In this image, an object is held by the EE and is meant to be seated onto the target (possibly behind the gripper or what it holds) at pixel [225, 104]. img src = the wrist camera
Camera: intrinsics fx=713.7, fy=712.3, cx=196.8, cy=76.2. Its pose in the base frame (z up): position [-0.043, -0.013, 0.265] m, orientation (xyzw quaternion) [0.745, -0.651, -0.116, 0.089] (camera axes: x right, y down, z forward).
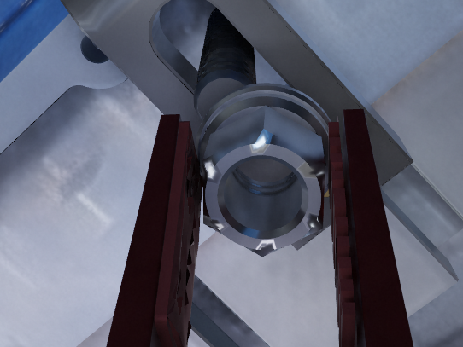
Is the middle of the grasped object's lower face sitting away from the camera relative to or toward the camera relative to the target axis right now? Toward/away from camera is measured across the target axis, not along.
away
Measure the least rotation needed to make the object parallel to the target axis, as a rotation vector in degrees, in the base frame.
[4, -1, 0]
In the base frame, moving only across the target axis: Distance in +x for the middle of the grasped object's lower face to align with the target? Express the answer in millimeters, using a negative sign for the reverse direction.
8.7
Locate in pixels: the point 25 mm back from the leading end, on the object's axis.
(262, 197)
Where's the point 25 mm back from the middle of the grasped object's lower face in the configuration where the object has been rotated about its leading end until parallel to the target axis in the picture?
(270, 200)
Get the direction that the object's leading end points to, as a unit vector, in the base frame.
[-0.02, -0.07, -1.00]
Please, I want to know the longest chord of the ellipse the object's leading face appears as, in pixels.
143 px
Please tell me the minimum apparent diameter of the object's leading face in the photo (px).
132 px
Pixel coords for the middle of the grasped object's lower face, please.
(266, 151)
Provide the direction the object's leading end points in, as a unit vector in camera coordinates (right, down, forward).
[0.12, -0.26, 0.96]
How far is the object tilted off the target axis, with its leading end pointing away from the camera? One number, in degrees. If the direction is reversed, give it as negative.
1
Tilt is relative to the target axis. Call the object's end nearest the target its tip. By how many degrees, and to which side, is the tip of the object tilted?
4° to the right
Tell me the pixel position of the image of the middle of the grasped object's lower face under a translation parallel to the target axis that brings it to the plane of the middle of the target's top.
(265, 146)
